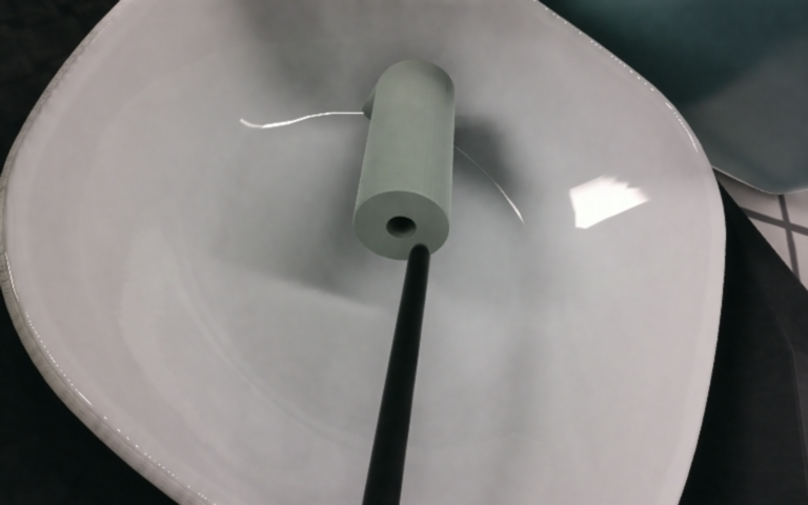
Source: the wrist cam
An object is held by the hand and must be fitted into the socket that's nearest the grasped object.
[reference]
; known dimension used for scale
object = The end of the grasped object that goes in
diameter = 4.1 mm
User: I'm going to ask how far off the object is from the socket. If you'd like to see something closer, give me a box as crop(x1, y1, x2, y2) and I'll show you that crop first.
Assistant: crop(310, 180, 520, 390)
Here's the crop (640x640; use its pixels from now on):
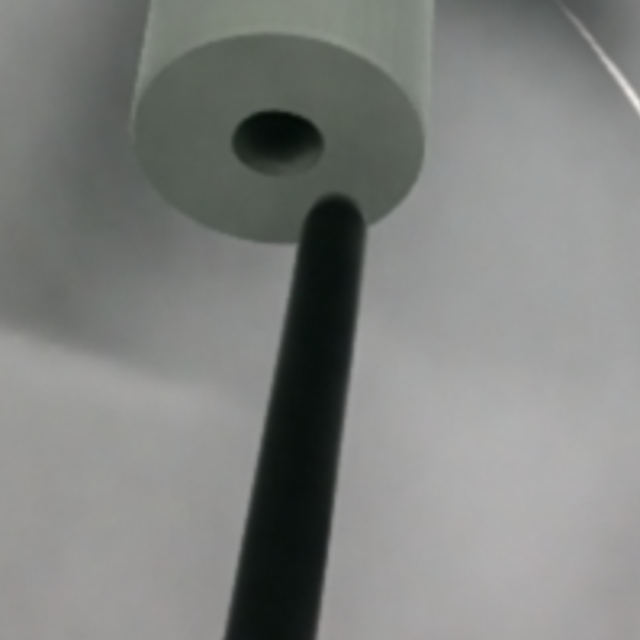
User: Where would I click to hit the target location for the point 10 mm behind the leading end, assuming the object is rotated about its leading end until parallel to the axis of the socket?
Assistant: (328,342)
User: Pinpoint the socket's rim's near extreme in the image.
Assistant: (280,110)
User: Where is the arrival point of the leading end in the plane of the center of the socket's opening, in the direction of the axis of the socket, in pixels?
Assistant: (341,172)
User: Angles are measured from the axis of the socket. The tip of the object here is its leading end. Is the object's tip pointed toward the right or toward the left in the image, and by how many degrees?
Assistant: Toward the right, 3°
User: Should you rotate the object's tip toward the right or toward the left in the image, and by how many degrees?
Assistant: Toward the left, 3°
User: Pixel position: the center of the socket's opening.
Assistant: (278,144)
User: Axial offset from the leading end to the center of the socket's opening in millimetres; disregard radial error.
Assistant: 3 mm
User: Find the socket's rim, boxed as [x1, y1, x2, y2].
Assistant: [231, 110, 324, 177]
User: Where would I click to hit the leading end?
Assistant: (338,207)
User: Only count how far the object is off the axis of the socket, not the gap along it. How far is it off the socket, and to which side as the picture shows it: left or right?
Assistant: 4 mm to the right
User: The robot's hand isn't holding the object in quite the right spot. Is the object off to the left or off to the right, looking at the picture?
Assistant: It's off to the right.
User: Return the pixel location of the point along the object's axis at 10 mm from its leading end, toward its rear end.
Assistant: (318,337)
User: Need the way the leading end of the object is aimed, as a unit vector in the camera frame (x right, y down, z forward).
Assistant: [0.13, -0.69, 0.71]
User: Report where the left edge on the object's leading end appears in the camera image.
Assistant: (307,202)
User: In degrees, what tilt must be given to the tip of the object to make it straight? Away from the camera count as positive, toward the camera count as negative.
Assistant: -2°
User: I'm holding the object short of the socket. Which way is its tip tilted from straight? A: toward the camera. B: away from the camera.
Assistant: B
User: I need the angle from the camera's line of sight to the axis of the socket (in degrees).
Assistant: 44
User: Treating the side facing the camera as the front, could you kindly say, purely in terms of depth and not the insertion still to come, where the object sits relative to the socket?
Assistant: Behind it
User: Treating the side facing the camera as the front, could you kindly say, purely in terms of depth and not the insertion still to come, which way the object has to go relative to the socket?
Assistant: Toward the front
